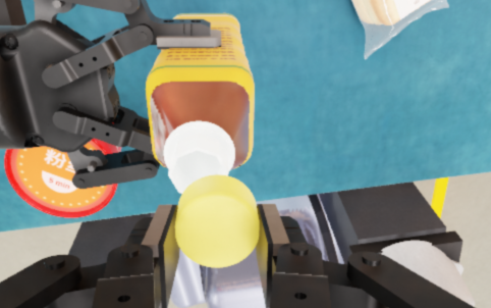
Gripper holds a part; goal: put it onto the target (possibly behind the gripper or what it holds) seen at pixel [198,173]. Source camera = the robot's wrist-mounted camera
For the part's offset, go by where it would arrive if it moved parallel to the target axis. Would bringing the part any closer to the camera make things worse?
No
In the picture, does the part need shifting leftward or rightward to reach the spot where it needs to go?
It needs shifting leftward.
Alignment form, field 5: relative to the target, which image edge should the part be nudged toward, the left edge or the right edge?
Left edge
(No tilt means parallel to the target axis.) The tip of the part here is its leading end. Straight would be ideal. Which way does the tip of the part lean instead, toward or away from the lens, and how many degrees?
Away from the lens, 10°
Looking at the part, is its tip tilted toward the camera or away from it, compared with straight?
away
